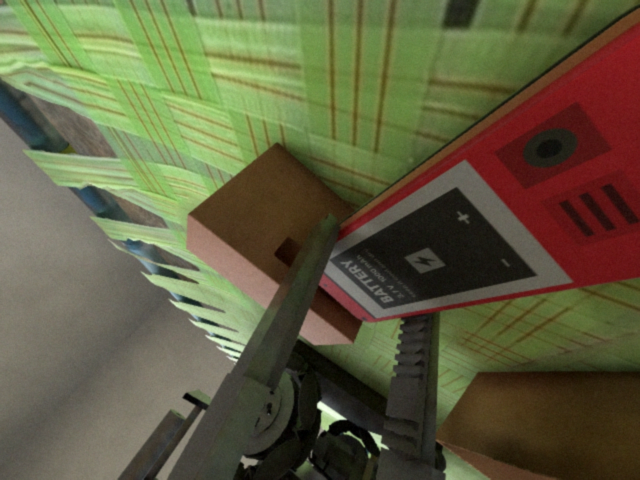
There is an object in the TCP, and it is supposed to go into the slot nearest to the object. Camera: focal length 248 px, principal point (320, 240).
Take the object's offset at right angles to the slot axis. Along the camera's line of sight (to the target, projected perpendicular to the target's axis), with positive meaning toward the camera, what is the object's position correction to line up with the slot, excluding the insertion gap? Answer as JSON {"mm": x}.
{"mm": 5}
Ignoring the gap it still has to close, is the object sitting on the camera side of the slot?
No
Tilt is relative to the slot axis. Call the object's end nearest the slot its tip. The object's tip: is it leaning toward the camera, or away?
toward
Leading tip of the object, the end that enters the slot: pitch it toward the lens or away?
Away
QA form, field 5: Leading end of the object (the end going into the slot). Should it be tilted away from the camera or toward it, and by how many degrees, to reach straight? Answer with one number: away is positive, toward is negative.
3.9°
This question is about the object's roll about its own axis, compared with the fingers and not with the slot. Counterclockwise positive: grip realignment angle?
+8.9°
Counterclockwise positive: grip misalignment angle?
-8.9°
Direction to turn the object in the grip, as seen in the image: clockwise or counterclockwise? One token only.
counterclockwise
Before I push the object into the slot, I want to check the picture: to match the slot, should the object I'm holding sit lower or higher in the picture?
higher
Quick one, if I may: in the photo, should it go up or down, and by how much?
Up, 8 mm
